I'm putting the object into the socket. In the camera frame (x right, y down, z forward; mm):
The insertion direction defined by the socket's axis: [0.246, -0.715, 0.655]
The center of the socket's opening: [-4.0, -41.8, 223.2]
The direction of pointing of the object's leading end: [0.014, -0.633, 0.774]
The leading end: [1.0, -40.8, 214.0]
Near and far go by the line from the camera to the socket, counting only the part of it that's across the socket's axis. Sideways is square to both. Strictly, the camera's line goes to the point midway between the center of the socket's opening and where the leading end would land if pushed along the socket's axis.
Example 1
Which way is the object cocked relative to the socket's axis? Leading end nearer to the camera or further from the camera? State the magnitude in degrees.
further, 12.2°
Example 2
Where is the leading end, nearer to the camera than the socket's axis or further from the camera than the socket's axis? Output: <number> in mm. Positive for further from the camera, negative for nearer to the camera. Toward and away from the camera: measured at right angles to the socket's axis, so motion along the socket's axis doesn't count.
-7.9
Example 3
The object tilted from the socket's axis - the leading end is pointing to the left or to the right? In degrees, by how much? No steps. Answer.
left, 9.9°
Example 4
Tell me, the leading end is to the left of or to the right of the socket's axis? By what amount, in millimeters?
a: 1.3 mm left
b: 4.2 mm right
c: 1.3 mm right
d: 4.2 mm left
b
